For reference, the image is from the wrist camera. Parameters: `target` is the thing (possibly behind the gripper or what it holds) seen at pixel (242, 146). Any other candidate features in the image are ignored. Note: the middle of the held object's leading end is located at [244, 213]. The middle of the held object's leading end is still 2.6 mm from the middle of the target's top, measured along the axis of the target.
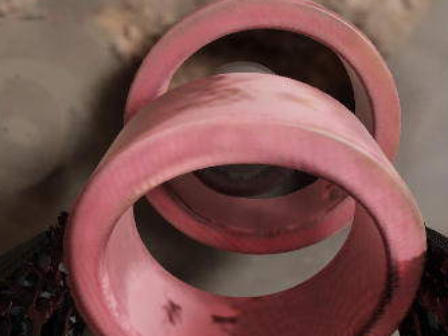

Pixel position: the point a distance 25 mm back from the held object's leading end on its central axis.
[244, 279]
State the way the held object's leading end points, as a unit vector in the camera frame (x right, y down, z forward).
[0.03, -0.23, 0.97]
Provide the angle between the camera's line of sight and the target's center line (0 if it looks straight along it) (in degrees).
23°
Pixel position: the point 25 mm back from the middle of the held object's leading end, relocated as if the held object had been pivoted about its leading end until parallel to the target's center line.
[244, 279]
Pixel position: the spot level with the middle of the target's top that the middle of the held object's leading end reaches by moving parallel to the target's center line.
[243, 207]
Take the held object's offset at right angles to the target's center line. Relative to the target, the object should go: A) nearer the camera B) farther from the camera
A
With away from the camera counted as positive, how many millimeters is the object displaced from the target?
16 mm
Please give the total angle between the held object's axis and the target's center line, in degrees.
0°
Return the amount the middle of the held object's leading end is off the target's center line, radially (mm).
16 mm
